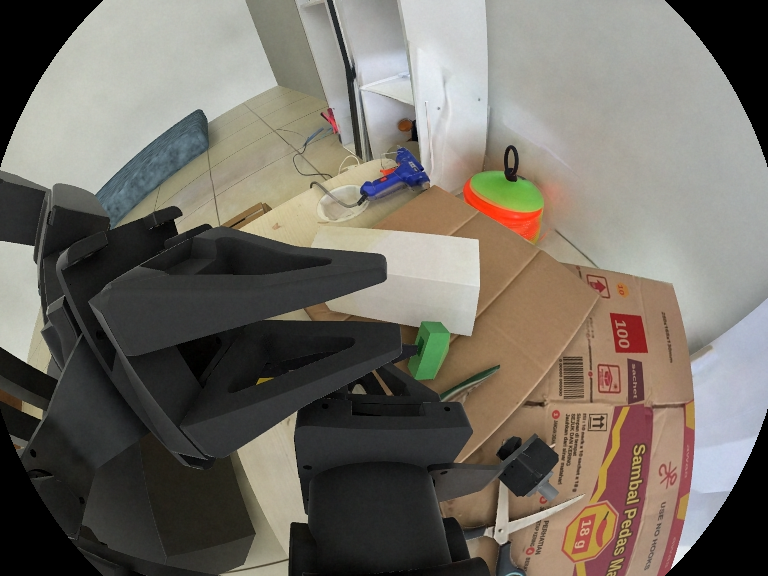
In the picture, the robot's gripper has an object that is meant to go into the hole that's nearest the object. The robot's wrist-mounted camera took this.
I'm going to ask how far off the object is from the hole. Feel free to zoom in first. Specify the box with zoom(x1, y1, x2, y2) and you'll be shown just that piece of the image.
zoom(370, 300, 470, 400)
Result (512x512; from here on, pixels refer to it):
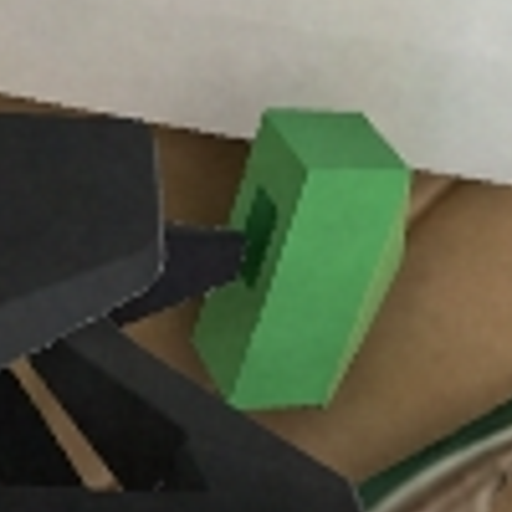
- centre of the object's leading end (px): [241, 254]
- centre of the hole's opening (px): [255, 238]
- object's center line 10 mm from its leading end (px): [183, 263]
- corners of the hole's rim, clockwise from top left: [259, 181], [279, 211], [251, 294], [232, 263]
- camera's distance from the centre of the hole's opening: 22.5 cm
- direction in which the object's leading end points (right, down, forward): [0.91, -0.02, 0.40]
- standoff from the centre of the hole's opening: 5 mm
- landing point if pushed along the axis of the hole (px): [268, 254]
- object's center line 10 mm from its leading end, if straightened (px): [181, 255]

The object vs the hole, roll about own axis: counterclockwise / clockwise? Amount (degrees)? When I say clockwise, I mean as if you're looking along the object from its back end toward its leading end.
6° counterclockwise

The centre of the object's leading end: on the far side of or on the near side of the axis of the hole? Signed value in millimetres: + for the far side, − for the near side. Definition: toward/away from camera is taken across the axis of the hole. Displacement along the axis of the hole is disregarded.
-4

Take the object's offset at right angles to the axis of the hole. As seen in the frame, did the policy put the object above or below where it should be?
Below

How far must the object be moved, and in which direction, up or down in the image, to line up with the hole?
3 mm up
